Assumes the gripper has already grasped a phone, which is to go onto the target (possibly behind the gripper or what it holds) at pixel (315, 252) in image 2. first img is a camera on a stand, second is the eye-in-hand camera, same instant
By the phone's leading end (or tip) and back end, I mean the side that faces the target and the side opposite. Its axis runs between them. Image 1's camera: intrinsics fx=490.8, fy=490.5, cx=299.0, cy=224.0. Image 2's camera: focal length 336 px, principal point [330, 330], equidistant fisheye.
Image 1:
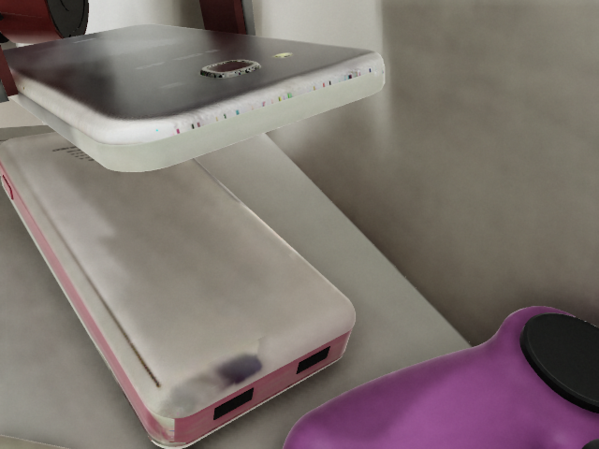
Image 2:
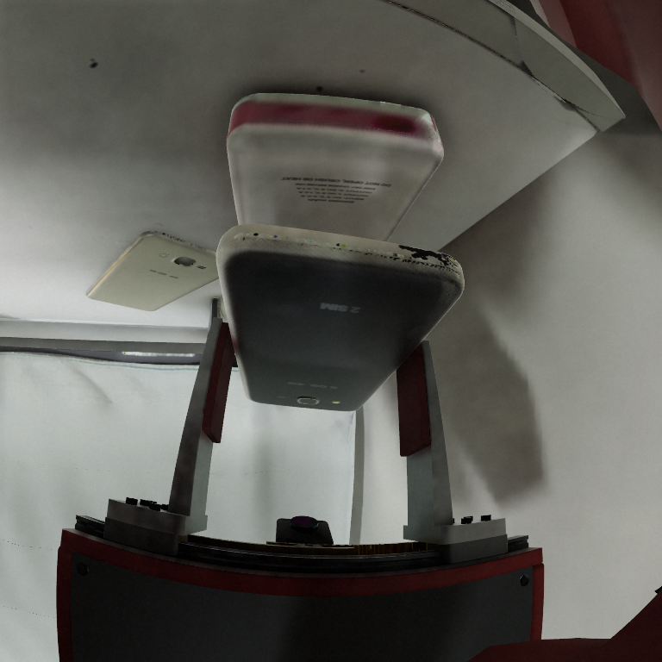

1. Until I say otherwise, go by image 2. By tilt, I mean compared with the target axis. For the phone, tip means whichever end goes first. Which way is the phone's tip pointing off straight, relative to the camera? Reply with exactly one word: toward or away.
away
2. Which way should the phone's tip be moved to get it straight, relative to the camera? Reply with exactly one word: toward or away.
toward
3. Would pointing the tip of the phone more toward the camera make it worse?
No
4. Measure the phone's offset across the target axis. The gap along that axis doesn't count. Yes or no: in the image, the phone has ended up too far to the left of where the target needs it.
Yes
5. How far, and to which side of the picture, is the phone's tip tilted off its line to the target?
6° to the right
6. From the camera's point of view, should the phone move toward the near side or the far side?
Toward the far side.
